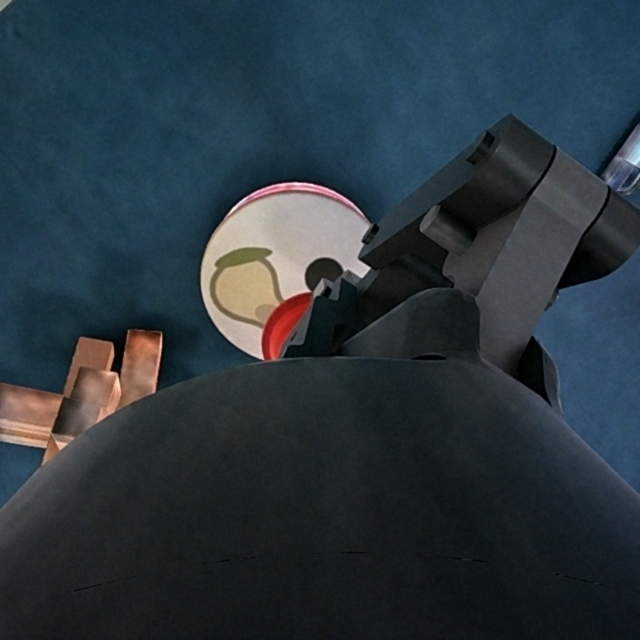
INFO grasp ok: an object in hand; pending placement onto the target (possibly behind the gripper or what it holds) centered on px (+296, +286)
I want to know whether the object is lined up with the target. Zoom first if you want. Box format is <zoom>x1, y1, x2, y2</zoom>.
<zoom>120, 60, 480, 420</zoom>
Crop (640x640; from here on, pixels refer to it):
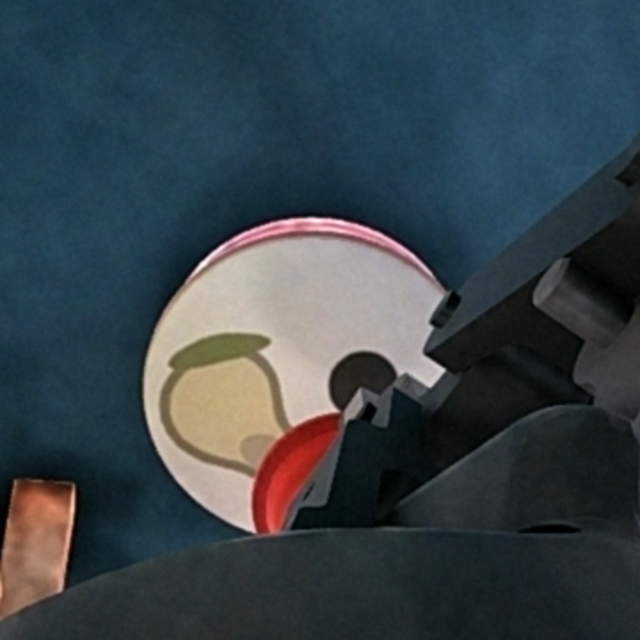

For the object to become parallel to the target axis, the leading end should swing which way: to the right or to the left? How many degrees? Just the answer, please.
6.8° right

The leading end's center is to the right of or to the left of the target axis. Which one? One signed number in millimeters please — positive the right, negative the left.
4.8

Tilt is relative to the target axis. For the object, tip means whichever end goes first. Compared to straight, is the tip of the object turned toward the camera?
No

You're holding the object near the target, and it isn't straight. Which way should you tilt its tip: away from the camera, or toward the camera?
toward

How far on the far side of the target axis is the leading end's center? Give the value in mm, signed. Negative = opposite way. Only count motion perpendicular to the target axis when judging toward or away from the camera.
3.6

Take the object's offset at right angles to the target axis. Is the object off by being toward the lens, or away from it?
Away from the lens, 3.6 mm.
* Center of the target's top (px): (313, 402)
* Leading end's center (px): (342, 499)
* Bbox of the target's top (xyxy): [143, 238, 480, 544]
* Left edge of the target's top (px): (144, 409)
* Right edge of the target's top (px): (481, 396)
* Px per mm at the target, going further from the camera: 4.3
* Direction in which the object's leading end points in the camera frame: [-0.16, -0.32, 0.93]
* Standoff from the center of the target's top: 34.5 mm
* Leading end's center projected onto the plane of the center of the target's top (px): (336, 417)
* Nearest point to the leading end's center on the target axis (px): (315, 483)
